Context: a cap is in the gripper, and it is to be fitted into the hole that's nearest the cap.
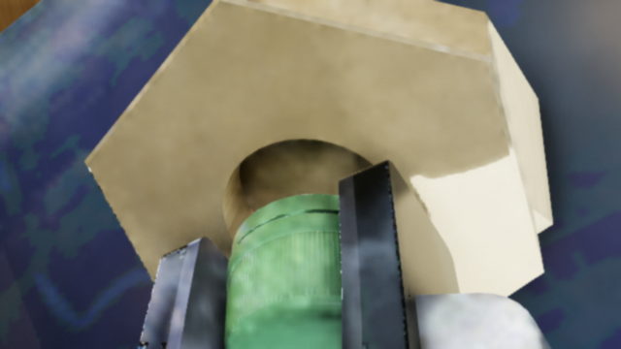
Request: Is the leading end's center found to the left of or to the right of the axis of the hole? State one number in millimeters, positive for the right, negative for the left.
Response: 1.9

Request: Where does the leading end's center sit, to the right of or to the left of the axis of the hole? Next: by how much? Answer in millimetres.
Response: 1.9 mm right

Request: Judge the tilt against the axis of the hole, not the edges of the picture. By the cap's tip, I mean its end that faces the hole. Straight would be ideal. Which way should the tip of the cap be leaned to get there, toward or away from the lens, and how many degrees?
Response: Away from the lens, 9°

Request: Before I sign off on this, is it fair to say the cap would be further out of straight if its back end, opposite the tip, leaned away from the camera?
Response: Yes

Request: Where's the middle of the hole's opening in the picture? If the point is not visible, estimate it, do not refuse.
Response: (310, 218)

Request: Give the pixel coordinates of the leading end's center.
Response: (314, 251)

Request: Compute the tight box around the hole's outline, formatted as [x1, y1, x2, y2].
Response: [223, 139, 401, 287]

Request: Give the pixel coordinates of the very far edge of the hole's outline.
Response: (293, 284)

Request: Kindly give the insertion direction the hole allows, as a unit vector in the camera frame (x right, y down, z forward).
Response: [0.16, -0.52, 0.84]

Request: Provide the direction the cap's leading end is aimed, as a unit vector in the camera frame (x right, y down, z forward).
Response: [-0.02, -0.68, 0.73]

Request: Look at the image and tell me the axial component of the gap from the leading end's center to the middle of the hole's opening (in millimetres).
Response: 8.0

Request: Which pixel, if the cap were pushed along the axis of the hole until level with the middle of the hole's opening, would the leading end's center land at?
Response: (322, 221)

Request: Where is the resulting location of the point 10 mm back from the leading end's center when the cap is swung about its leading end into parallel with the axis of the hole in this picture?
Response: (303, 294)
